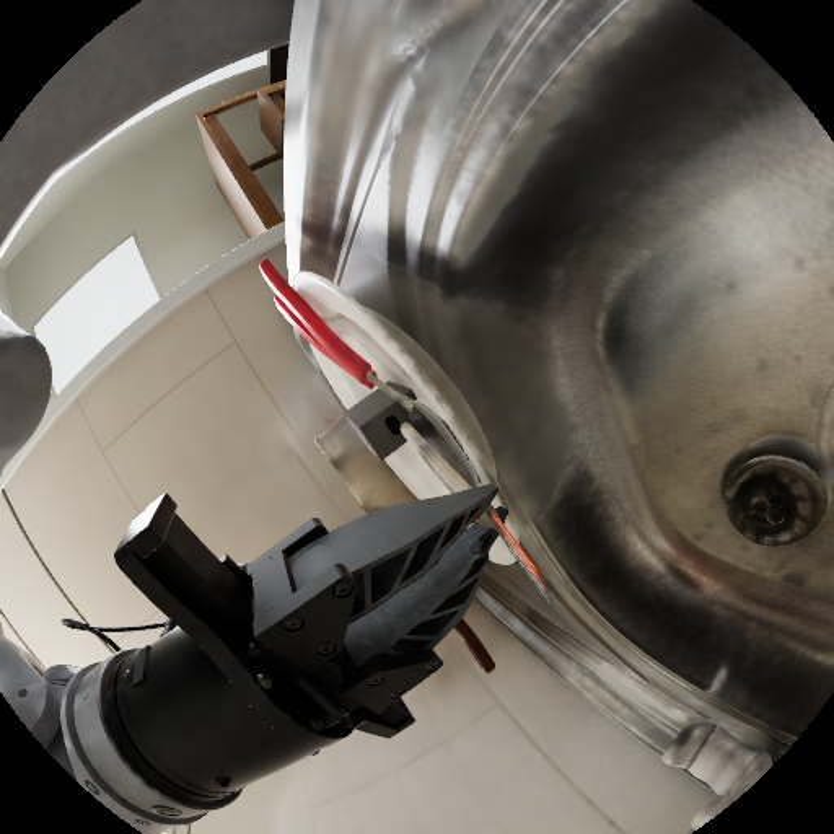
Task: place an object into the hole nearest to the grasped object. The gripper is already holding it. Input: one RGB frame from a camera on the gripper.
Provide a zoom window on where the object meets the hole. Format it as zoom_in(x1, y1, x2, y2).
zoom_in(320, 350, 490, 520)
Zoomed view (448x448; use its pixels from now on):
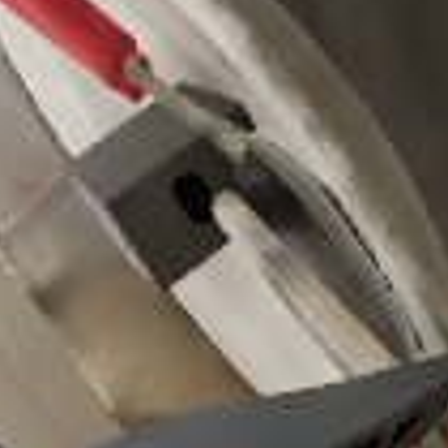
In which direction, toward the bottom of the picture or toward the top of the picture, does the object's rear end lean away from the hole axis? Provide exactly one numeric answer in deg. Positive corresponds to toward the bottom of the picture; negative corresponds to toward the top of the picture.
1
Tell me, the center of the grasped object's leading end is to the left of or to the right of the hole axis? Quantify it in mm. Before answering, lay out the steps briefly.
Leading end at [232, 214], hole at [195, 199]
Gap along the axis ≈ 18.9 mm
Pushed straight in, it lands at [199, 192]
Its miss has a component of 4.2 px right
Scale that way ≈ 3.7 px/mm
Offset = 4.2 / 3.7 = 1.1 mm
=> 1.1 mm right
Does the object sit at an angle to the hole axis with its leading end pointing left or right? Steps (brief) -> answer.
Leading end at [232, 214]
50 mm back along its center line: [305, 301]
If it were straight, that would be at [346, 292]
The difference has a component of 39.7 px left
At about 4.74 px/mm, that's 39.7 / 4.74 = 8.4 mm
Its rear end leans asin(8.4 / 50) = 10° that way, so its leading end points right
=> Right
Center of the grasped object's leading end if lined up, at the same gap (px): [227, 221]
